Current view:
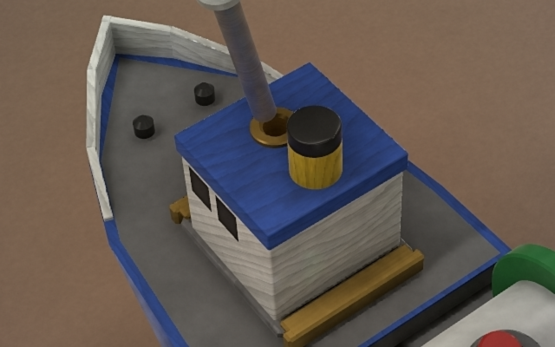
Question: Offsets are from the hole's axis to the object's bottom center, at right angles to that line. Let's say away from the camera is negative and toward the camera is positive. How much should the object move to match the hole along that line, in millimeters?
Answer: +2 mm
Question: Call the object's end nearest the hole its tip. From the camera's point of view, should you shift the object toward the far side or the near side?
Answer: The near side
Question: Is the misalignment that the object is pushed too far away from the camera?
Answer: Yes
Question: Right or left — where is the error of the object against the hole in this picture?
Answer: Left
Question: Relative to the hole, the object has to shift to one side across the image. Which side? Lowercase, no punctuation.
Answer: right
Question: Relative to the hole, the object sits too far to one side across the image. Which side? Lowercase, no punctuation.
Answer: left
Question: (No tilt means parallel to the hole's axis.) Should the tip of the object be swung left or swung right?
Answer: It should be swung left.
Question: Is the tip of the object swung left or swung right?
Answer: It's swung right.
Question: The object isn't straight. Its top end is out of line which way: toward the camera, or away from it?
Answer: toward
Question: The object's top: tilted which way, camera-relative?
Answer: Toward the camera.
